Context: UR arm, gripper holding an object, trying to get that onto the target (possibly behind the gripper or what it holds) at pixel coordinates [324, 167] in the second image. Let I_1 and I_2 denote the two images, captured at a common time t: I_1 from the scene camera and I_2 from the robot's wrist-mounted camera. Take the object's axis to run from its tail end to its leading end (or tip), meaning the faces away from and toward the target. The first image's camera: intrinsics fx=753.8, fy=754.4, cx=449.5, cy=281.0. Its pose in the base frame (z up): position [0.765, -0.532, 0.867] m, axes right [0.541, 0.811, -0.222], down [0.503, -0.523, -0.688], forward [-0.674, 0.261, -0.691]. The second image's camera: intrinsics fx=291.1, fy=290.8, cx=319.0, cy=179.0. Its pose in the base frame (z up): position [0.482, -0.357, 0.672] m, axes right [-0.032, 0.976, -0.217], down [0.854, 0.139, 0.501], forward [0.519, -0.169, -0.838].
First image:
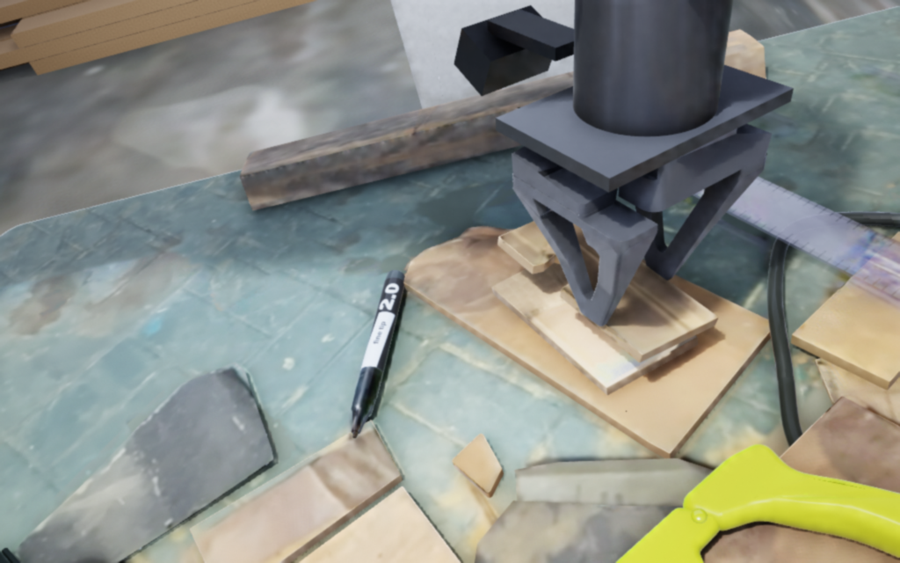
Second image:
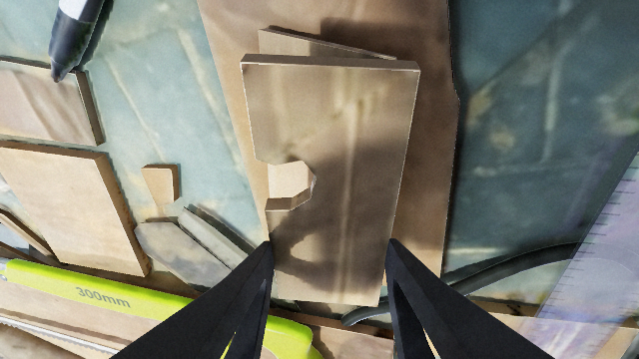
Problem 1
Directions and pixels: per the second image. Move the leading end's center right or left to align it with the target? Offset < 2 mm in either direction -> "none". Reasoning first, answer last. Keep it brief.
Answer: Leading end at (329, 207), target at (324, 167)
Gap along the axis ≈ 20.3 mm
Pushed straight on, it lands at (338, 180)
Its miss has a component of 17.1 px right
Scale that way ≈ 2.32 px/mm
Offset = 17.1 / 2.32 = 7.4 mm
So: Left
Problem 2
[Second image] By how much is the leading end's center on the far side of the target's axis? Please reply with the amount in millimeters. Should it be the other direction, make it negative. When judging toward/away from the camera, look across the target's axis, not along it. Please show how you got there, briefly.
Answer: The second image: leading end at (329, 207), target at (324, 167)
The first image: leading end at (599, 282), target at (586, 309)
Let g be the gap along the axis, d the offset away from the second image's camera, and s the offset to the right in the second image
s ≈ 7.4 mm
In the second image it looks 13.3 mm out along the axis: 0.51 g + 0.86 d - 0.05 s = 13.3
In the first image it looks 12.7 mm out along the axis: 0.67 g - 0.7 d + 0.26 s = 12.7
Solving: g = 20.2 mm, d = 3.9 mm
So: 3.9
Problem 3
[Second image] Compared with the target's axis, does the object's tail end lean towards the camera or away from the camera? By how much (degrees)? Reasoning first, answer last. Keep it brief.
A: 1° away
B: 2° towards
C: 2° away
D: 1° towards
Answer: Leading end at (329, 207)
10 mm back along its center line: (329, 226)
If it were straight, that would be at (323, 224)
The difference has a component of 0.6 px away from the camera
At about 2.19 px/mm, that's 0.6 / 2.19 = 0.3 mm
Its tail end leans asin(0.3 / 10) = 2° that way, so its leading end points towards the camera
So: C
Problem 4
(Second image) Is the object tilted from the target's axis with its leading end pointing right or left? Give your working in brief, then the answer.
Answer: Leading end at (329, 207)
10 mm back along its center line: (329, 226)
If it were straight, that would be at (323, 224)
The difference has a component of 5.7 px right
At about 2.88 px/mm, that's 5.7 / 2.88 = 2.0 mm
Its tail end leans asin(2.0 / 10) = 12° that way, so its leading end points left
So: Left
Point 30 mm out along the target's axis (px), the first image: (581, 270)
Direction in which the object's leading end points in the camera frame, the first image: [0.03, 0.73, 0.68]
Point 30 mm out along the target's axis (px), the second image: (307, 208)
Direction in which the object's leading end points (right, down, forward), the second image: [0.03, -0.58, 0.81]
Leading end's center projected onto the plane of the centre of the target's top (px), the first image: (602, 309)
